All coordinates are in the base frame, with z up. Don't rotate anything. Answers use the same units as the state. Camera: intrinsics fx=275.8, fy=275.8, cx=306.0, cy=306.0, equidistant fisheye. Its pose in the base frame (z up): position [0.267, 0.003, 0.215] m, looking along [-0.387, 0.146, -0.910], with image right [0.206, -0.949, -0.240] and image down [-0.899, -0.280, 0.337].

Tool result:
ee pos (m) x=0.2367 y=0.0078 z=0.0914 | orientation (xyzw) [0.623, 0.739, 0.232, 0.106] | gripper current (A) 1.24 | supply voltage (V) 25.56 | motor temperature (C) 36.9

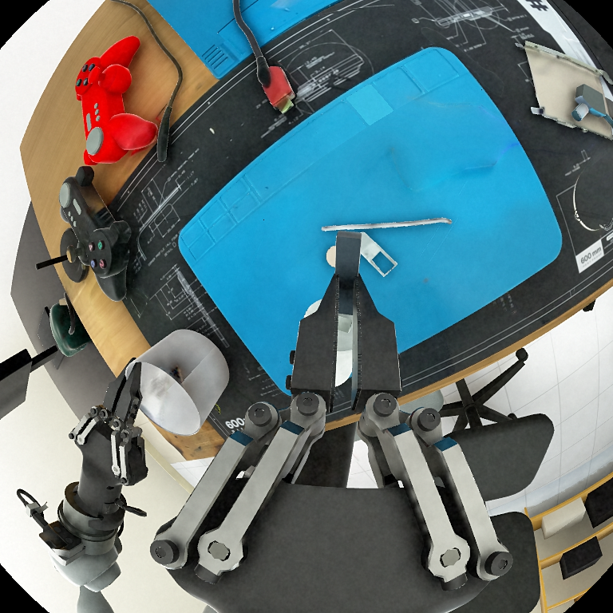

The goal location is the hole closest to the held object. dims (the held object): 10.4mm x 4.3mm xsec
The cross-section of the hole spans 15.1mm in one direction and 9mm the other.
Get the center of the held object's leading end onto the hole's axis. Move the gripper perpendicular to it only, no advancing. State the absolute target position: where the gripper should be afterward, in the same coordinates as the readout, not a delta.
x=0.2349 y=0.0096 z=0.0946
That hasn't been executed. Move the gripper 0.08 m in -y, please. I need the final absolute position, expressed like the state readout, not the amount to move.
x=0.2367 y=-0.0722 z=0.0914
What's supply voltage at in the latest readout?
25.56 V
